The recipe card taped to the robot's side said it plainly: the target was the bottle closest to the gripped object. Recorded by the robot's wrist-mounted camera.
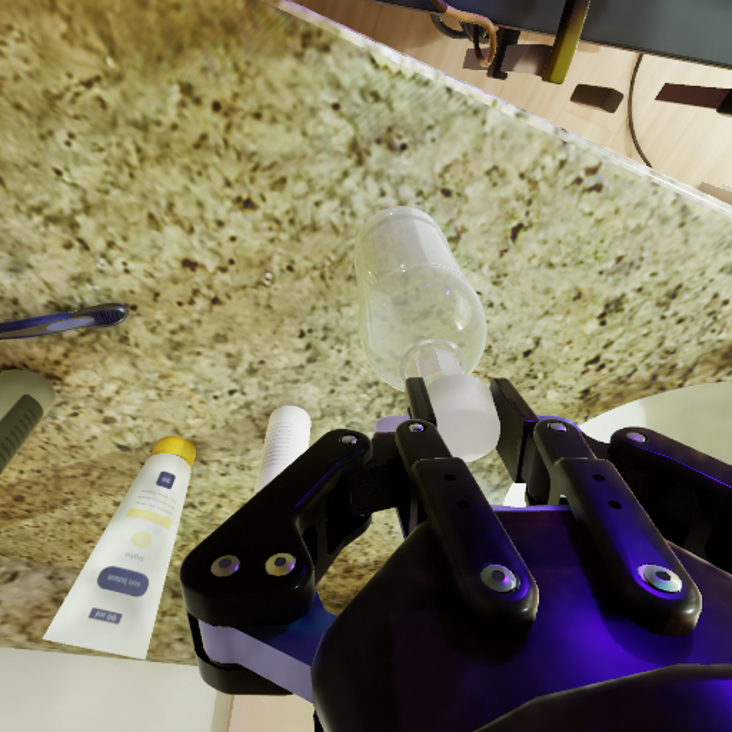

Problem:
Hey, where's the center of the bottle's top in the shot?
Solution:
(440, 394)
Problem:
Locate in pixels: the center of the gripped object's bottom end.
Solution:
(454, 403)
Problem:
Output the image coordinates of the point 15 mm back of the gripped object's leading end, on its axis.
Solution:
(460, 430)
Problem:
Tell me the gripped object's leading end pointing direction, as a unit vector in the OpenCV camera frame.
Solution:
[0.02, -0.58, 0.81]
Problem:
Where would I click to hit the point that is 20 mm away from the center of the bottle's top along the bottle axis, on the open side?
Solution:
(451, 429)
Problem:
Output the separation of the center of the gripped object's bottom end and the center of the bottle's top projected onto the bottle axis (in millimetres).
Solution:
4.3 mm
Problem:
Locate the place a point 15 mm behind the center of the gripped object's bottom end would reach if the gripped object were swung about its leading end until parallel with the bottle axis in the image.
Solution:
(463, 430)
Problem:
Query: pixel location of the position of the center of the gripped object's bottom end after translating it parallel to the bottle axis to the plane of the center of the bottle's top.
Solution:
(452, 396)
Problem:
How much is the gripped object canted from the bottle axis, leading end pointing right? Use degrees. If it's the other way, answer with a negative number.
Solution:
4
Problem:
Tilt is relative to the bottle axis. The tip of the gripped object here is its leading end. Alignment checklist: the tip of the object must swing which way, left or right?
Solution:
left
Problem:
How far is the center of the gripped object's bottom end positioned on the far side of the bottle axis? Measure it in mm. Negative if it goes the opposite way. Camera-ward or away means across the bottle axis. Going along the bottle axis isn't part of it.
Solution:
2.6
